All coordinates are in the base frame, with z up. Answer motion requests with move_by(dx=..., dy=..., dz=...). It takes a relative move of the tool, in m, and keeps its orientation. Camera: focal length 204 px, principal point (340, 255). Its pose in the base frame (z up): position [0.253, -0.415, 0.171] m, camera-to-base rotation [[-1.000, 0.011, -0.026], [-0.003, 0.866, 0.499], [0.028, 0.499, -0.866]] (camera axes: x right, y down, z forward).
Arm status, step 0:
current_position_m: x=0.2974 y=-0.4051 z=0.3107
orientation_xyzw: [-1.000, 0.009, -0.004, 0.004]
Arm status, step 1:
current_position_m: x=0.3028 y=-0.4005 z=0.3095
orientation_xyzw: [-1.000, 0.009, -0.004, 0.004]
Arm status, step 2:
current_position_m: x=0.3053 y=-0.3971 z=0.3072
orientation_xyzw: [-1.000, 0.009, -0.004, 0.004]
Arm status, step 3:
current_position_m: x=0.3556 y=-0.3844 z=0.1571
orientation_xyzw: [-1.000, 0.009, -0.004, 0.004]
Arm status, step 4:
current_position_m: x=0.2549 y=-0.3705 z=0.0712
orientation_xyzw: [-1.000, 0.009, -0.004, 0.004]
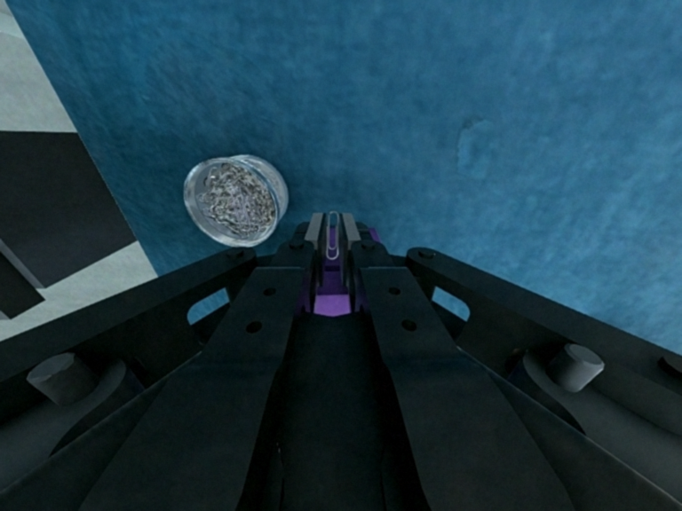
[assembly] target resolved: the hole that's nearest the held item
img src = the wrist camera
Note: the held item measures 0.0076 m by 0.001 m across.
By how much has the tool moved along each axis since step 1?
x=-0.0479 y=0.0300 z=-0.2383

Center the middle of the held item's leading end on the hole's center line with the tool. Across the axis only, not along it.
move_by(dx=0.0018, dy=0.0000, dz=0.0003)

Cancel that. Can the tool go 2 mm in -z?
move_by(dx=0.0000, dy=0.0000, dz=-0.0020)
